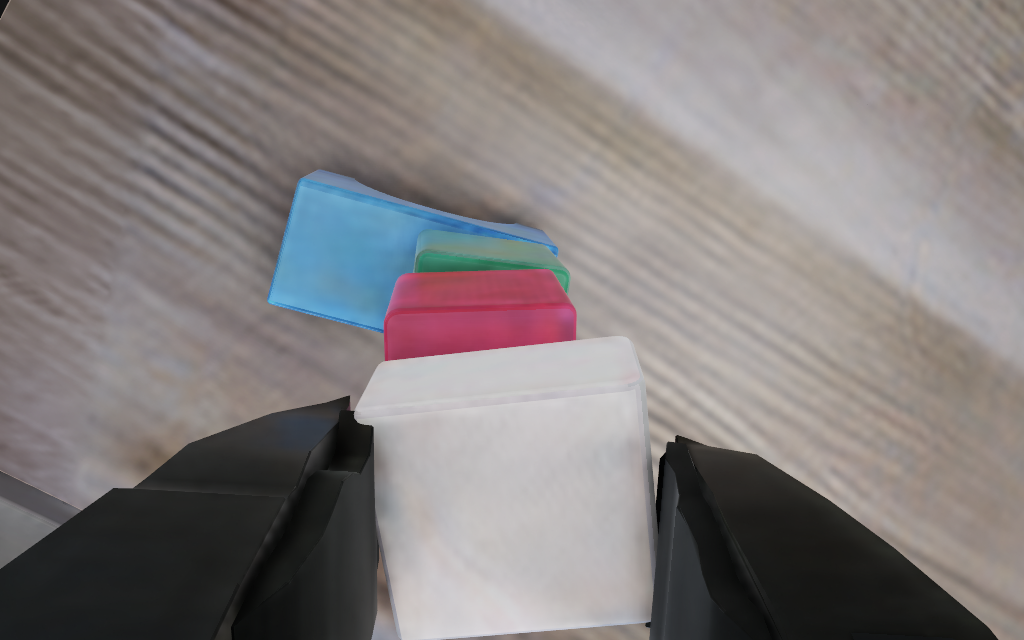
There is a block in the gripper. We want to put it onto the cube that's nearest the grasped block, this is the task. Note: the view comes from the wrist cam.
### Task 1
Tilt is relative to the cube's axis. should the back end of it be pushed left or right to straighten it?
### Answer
right

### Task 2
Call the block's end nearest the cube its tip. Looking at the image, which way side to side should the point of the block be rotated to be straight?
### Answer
Left

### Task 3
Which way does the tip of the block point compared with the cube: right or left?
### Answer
Right

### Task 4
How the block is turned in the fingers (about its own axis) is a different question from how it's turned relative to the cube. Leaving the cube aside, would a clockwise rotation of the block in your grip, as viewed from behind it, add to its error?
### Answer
No

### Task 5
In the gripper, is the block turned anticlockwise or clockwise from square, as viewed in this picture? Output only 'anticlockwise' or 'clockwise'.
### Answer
anticlockwise

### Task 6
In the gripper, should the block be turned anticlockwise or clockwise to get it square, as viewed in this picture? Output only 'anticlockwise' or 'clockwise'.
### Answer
clockwise

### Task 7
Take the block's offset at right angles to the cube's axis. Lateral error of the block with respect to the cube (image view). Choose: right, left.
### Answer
Right

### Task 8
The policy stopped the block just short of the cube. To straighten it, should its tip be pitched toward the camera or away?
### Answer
Its tip should be pitched away from the camera.

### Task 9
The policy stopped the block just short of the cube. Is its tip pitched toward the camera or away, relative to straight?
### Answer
Its tip is pitched toward the camera.

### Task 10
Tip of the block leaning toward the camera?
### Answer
Yes

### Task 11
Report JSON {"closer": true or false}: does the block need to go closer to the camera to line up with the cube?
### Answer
{"closer": false}

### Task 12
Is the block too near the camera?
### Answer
Yes

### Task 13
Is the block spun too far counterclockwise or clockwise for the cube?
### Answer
Counterclockwise

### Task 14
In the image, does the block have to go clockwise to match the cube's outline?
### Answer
Yes.
